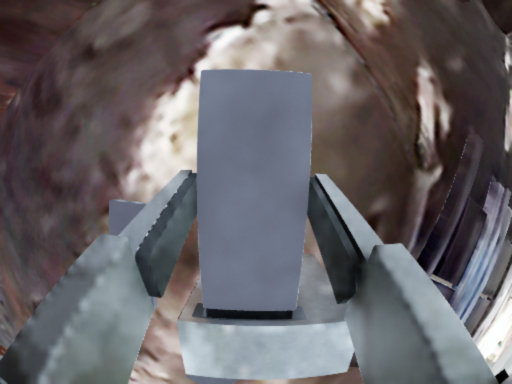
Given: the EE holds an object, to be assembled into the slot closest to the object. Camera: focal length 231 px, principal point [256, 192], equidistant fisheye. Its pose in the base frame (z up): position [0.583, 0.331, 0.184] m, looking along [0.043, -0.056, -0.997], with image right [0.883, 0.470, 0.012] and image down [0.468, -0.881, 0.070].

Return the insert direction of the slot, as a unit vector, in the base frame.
[0.45, -0.90, 0.00]

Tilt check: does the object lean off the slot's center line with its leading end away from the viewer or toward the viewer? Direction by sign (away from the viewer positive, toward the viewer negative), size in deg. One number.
6

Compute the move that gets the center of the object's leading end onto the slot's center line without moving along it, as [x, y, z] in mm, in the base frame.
[-0.1, 0.0, 0.6]

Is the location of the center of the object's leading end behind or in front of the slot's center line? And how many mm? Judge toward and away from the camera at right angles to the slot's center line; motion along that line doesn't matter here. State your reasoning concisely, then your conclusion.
Leading end at [249, 304], slot at [249, 313]
Gap along the axis ≈ 3.9 mm
Pushed straight in, it lands at [249, 312]
Its miss has a component of 0.8 px away from the viewer
Scale that way ≈ 1.26 px/mm
Offset = 0.8 / 1.26 = 0.6 mm
=> 0.6 mm behind

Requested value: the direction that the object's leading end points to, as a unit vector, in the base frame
[0.44, -0.89, -0.10]

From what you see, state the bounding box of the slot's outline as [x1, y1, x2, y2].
[201, 304, 296, 319]

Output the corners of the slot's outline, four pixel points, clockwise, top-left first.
[206, 304], [292, 307], [296, 319], [201, 316]

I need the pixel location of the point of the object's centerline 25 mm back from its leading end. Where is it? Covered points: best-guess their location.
[251, 252]

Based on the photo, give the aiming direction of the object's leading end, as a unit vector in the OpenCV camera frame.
[-0.03, 0.99, 0.17]

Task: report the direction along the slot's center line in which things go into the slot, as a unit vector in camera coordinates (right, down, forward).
[-0.03, 1.00, 0.07]

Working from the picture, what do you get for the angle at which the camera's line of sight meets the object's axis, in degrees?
52

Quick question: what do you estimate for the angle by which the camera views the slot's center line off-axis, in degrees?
56

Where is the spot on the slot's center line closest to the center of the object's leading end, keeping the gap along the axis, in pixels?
[249, 305]

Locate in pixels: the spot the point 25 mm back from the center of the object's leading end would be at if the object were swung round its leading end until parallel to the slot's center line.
[250, 249]
